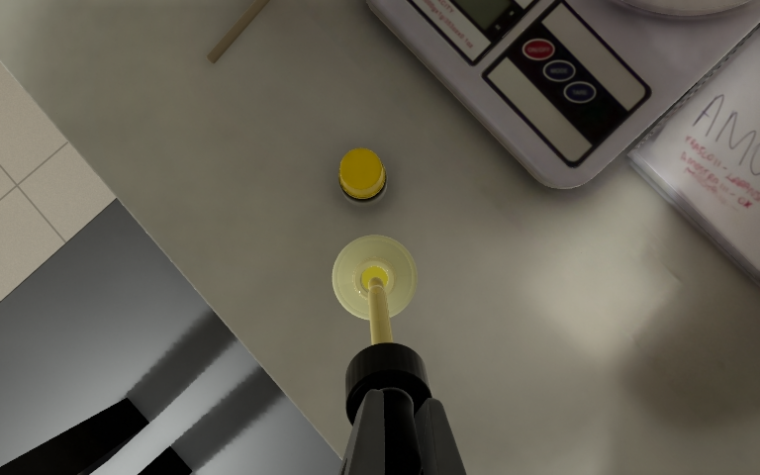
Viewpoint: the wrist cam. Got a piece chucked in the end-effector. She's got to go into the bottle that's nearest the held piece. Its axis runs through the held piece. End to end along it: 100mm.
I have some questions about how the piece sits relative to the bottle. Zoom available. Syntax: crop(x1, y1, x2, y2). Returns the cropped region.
crop(330, 240, 430, 340)
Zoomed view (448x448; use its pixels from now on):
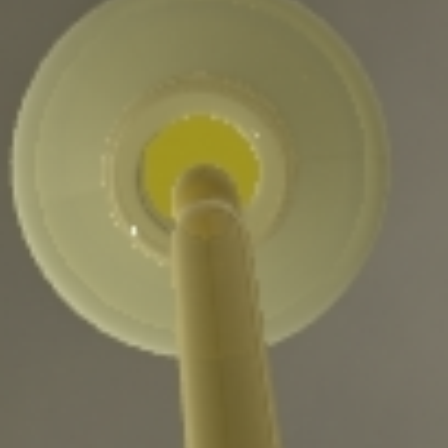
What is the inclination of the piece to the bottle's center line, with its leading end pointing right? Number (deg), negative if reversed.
-3
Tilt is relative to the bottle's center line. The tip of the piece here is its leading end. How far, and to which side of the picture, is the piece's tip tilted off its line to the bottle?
3° to the left
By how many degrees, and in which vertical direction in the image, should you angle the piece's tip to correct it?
24° down
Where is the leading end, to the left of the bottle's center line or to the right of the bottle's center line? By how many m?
Right, 0.0005 m
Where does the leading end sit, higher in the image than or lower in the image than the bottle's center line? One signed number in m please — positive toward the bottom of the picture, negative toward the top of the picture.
+0.0002
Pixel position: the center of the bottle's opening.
(199, 177)
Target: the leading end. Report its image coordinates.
(204, 185)
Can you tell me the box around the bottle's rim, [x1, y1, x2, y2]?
[139, 116, 259, 237]
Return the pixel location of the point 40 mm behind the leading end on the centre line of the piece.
(231, 431)
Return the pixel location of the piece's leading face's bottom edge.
(203, 214)
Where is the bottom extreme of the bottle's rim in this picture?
(199, 238)
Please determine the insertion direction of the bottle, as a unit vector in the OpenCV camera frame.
[0.00, 0.04, 1.00]
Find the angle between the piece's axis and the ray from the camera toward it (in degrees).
26°
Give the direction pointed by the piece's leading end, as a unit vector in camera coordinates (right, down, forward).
[-0.06, -0.36, 0.93]
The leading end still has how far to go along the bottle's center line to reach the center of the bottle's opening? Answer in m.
Unclear when looking along the axis: roughly 0.0000 to 0.0220 m. A look from the side would settle it.
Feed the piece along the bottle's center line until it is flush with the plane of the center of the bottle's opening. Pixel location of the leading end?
(205, 179)
